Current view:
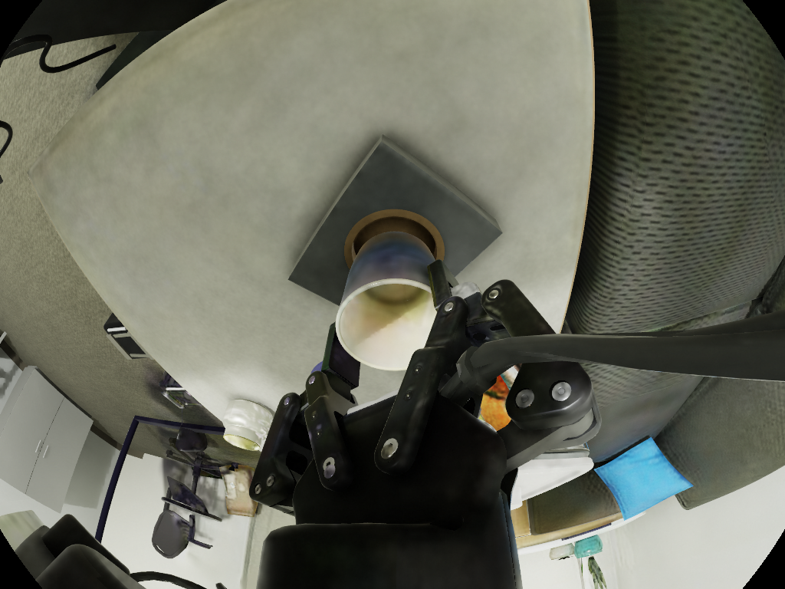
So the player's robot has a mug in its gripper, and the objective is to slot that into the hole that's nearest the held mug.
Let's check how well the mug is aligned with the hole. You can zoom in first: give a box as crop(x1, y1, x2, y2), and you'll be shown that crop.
crop(280, 160, 510, 390)
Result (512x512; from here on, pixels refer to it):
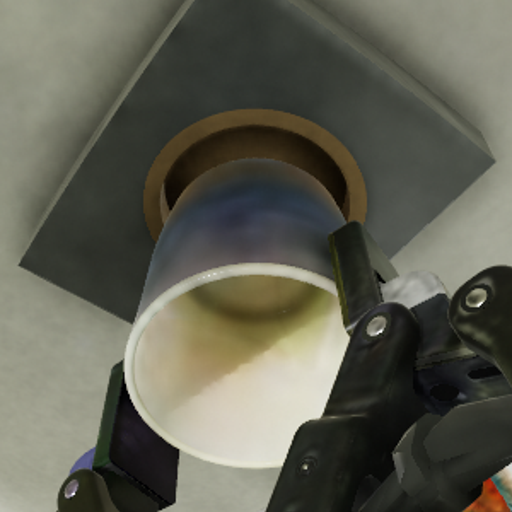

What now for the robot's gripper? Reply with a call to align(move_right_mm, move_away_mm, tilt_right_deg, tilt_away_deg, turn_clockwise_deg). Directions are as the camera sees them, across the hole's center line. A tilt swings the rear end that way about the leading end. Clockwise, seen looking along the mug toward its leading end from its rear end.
align(-0.4, -0.3, -1, 7, 0)
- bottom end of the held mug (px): (255, 236)
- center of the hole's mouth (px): (254, 209)
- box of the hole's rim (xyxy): [160, 125, 349, 281]
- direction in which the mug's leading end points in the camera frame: [0.00, -0.57, 0.82]
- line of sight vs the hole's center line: 35 deg
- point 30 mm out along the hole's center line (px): (254, 268)
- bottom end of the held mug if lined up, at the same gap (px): (254, 236)
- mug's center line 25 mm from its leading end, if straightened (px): (254, 290)
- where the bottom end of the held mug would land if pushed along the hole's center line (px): (256, 210)
